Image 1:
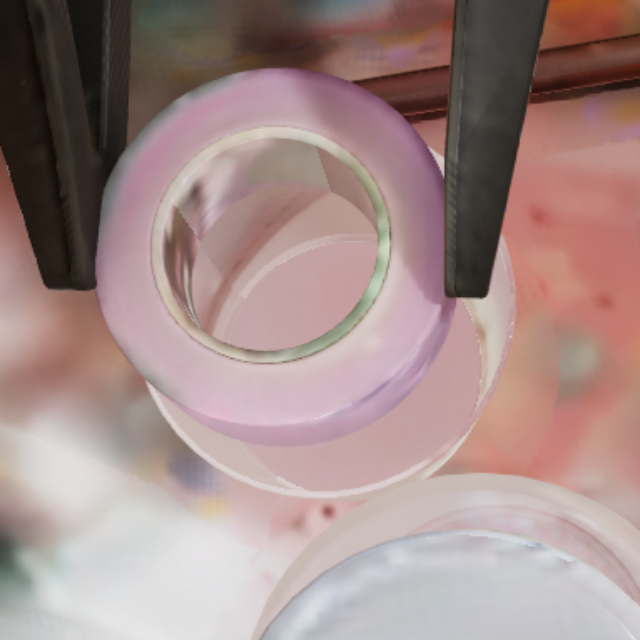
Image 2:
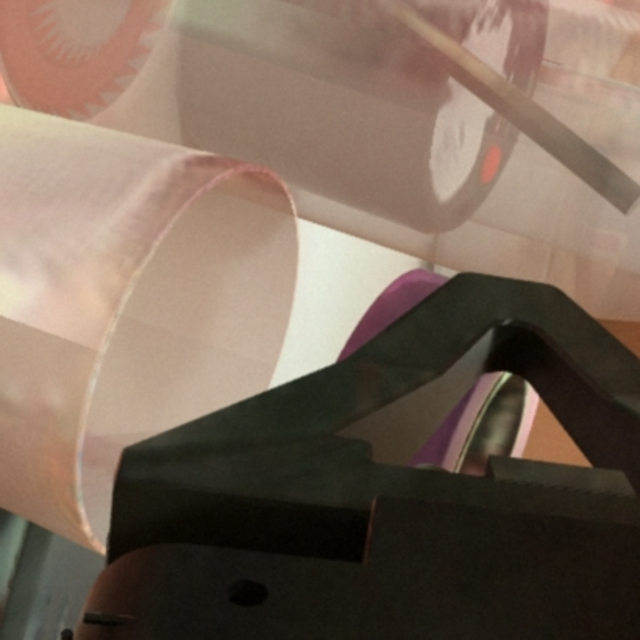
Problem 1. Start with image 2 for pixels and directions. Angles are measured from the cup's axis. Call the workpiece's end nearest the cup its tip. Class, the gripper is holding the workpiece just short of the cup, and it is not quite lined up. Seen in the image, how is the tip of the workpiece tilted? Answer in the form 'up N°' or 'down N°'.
up 2°
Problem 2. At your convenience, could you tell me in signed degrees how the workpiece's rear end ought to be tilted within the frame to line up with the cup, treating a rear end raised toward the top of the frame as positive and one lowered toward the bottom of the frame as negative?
+2°
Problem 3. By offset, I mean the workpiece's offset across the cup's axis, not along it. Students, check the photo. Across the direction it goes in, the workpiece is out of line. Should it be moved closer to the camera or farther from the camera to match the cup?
Closer
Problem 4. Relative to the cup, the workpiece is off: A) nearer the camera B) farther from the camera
B
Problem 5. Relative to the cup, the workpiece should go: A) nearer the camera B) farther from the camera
A
